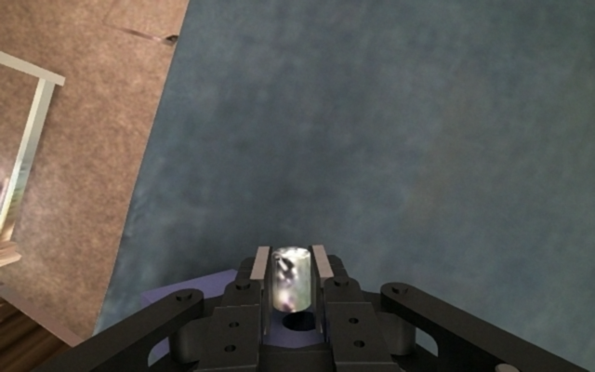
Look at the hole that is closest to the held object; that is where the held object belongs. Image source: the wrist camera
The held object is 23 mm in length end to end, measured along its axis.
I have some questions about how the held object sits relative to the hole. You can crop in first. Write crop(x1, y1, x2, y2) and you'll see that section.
crop(230, 220, 350, 340)
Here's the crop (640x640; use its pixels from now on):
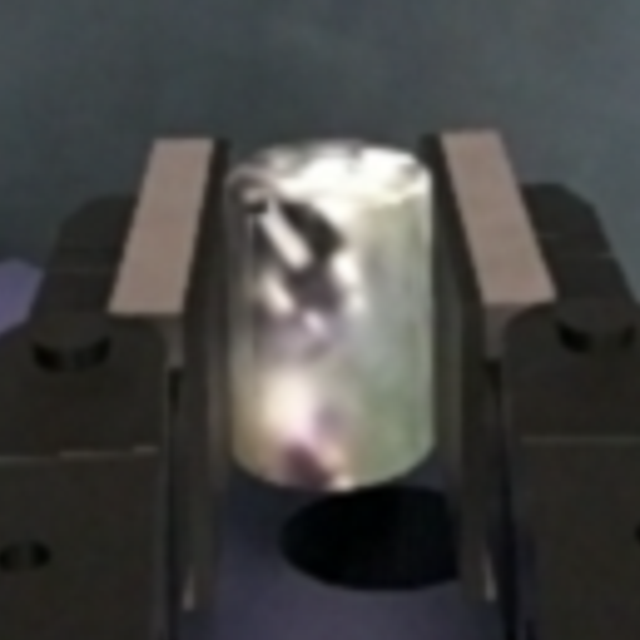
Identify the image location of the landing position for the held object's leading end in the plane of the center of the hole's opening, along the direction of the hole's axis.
[334, 536]
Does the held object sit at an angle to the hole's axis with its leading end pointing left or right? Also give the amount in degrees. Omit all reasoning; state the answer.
0°
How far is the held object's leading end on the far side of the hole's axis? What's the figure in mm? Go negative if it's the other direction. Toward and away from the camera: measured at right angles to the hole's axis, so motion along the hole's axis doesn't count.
0
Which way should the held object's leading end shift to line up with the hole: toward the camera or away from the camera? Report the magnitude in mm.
0 mm
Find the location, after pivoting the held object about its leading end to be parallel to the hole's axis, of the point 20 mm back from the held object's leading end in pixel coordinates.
[330, 202]
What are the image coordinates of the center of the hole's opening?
[389, 535]
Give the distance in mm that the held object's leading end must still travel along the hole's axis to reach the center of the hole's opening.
8 mm
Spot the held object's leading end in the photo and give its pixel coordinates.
[333, 439]
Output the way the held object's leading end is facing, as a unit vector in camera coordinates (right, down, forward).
[0.01, 0.99, 0.13]
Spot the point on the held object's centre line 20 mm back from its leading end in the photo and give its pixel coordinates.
[330, 207]
